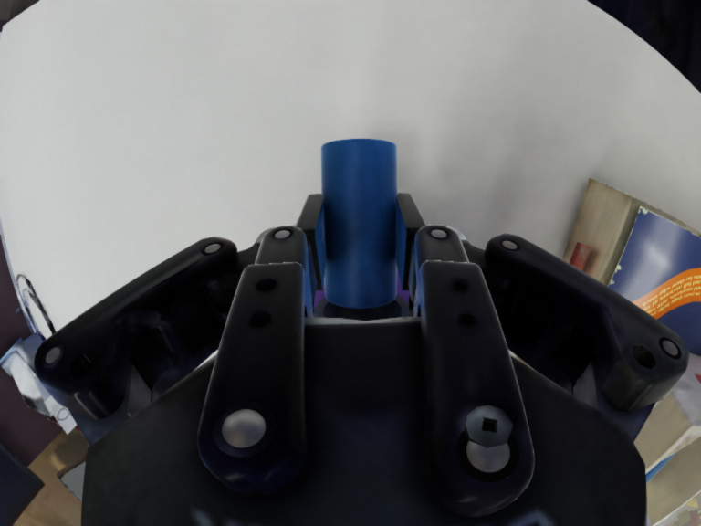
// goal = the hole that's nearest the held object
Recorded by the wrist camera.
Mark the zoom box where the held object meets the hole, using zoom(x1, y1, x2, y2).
zoom(140, 90, 460, 410)
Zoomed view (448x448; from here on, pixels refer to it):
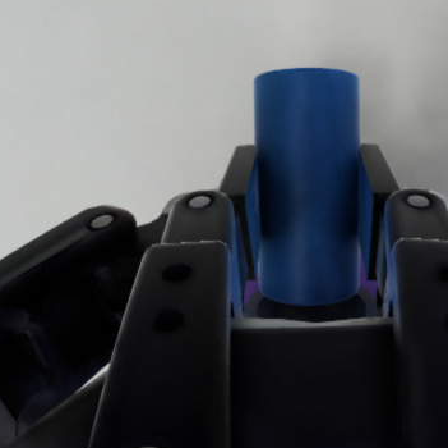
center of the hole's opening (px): [311, 308]
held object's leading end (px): [309, 288]
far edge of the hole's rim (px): [311, 281]
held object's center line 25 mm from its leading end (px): [308, 203]
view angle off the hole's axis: 58 degrees
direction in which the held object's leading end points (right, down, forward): [0.02, 0.98, 0.21]
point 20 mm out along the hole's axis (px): [310, 243]
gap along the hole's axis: 3.6 mm
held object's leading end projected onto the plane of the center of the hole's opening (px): [309, 299]
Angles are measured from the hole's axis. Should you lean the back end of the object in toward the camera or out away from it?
toward
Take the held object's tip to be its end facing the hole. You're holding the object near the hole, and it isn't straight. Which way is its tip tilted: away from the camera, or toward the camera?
toward
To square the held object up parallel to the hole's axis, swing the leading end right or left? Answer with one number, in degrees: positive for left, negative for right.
0
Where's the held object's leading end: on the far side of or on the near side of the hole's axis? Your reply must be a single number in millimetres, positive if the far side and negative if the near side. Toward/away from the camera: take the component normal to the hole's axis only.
+4.8
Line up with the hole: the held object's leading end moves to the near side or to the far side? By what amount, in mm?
4.8 mm to the near side
